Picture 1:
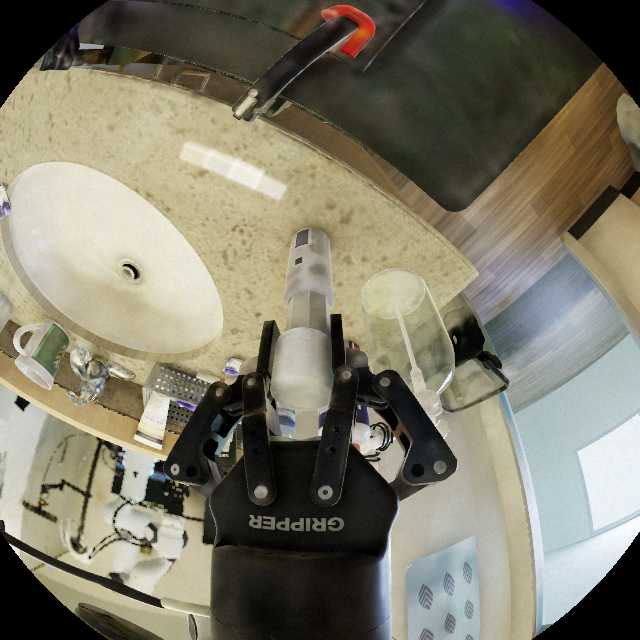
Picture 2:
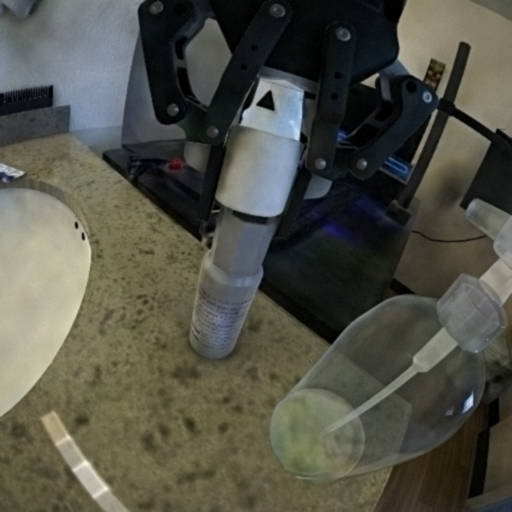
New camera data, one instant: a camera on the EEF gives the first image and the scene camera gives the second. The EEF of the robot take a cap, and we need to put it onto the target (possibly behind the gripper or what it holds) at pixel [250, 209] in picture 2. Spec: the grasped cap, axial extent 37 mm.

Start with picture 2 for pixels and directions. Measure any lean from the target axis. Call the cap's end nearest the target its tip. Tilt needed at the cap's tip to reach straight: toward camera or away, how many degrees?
Away, 7°

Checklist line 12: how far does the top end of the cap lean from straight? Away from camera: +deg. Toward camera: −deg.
7°

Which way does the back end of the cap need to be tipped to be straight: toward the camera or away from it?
The back end needs to be tipped toward the camera.

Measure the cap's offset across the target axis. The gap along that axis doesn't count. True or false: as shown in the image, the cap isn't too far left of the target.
False
